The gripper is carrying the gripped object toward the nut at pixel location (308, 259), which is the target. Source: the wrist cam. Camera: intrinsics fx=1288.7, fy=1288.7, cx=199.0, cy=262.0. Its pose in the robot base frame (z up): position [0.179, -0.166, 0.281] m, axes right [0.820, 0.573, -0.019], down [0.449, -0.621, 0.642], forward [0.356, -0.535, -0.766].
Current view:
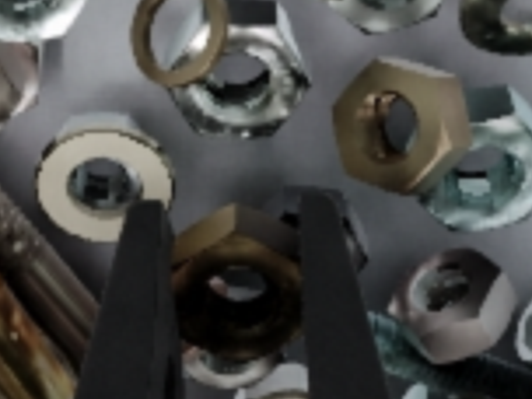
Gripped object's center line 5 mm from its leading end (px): (239, 291)

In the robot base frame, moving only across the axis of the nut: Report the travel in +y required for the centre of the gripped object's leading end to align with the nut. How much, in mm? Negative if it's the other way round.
-0.2

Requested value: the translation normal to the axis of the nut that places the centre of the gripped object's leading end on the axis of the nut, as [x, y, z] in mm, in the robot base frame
[10.3, -0.2, 0.0]
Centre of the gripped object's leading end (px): (239, 267)
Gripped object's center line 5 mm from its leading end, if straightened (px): (240, 297)
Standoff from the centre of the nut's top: 8.7 mm

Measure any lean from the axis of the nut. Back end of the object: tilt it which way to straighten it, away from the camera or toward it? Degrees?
Away from the camera, 9°

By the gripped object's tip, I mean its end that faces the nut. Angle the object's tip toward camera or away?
toward
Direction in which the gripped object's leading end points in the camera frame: [0.03, -0.52, 0.85]

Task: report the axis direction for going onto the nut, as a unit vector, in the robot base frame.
[0.00, 0.00, -1.00]

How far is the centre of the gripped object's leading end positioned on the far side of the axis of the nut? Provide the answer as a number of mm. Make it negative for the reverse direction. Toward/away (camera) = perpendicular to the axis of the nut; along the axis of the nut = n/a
-6.6

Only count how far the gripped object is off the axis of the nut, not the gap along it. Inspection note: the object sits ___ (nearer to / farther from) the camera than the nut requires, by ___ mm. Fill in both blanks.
Nearer to, 6.6 mm
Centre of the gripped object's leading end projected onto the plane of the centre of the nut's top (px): (239, 218)

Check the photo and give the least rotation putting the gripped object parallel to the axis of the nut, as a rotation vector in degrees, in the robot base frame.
[7, 6, 0]
